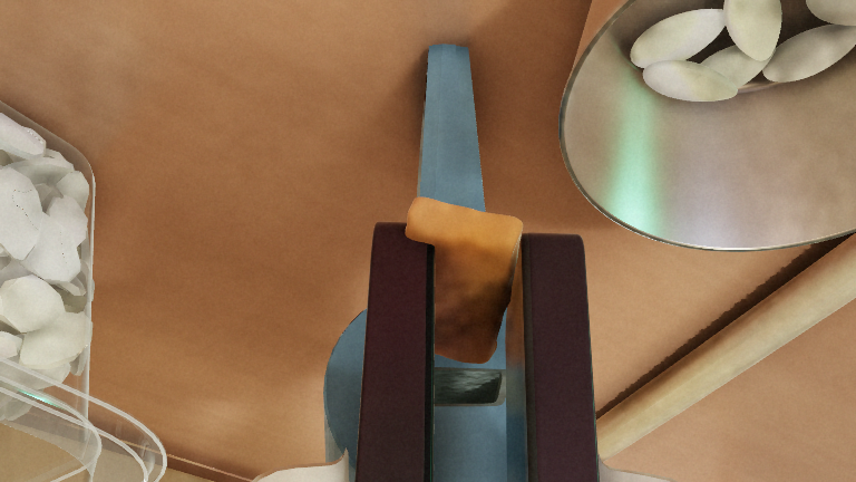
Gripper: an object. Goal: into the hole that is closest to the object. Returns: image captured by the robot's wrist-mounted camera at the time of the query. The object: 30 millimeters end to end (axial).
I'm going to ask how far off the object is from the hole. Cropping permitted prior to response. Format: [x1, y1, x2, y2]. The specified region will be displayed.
[260, 102, 640, 482]
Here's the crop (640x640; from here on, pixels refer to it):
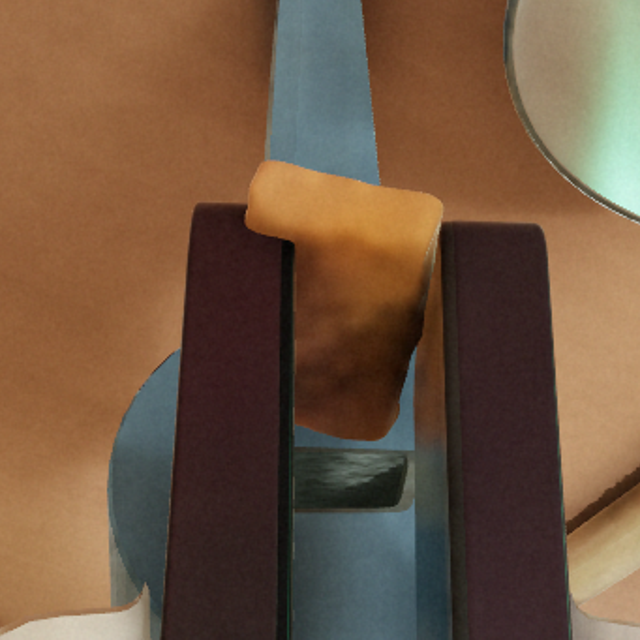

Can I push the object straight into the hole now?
Not yet. Tilt the object's rear end 4 degrees to the far side, pivoting on its leading end. Move the object 1.8 mm right and 2.4 mm to the far side. Then slide it straight in.
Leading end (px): (319, 417)
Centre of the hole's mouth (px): (331, 480)
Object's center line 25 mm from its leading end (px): (340, 238)
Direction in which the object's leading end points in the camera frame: [-0.04, 0.55, 0.83]

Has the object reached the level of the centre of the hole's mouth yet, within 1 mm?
No
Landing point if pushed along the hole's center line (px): (306, 501)
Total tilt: 5 degrees
